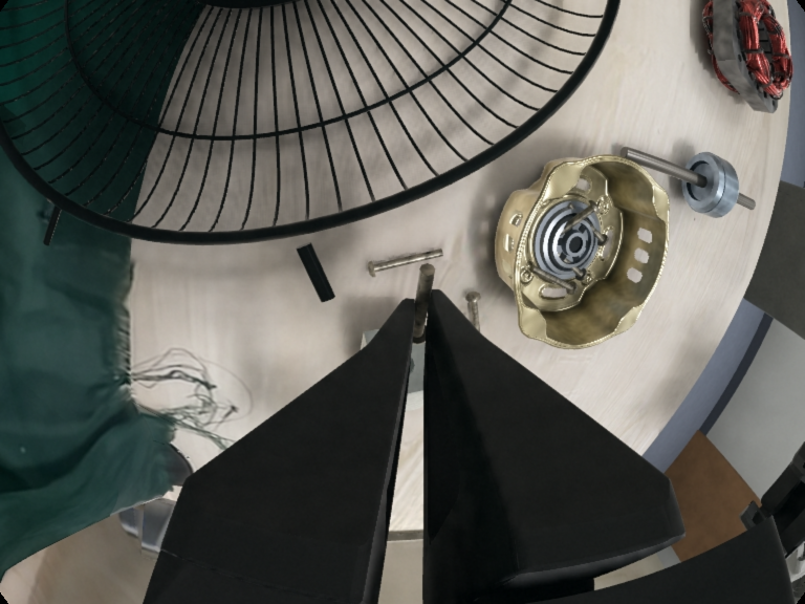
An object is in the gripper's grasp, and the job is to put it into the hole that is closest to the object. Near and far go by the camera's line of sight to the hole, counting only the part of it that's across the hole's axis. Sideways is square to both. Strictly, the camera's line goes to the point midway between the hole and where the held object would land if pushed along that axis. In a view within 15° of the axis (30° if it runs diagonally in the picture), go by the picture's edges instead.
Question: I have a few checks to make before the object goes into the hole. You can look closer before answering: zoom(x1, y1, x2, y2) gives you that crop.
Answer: zoom(370, 290, 510, 430)
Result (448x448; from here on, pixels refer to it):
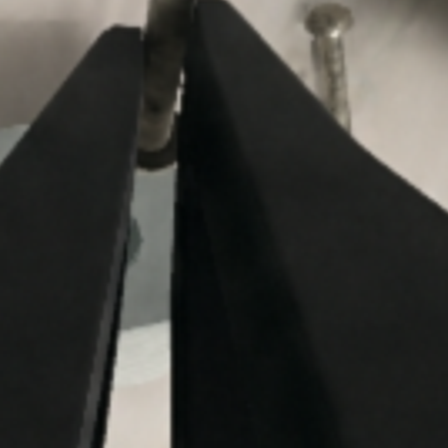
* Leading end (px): (148, 147)

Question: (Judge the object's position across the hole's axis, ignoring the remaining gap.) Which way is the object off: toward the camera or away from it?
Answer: Toward the camera, 3 mm.

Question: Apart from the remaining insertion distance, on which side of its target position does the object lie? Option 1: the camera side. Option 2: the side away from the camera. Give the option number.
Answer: 1
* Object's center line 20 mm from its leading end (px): (167, 29)
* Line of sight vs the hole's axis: 24°
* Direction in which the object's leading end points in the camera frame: [-0.05, 0.57, 0.82]
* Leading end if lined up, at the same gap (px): (157, 121)
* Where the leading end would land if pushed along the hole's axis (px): (92, 259)
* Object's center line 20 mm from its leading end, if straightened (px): (200, 40)

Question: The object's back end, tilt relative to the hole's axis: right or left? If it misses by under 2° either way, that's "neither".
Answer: Left
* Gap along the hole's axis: 32 mm
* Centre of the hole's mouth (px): (100, 238)
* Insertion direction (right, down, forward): [-0.18, 0.52, 0.84]
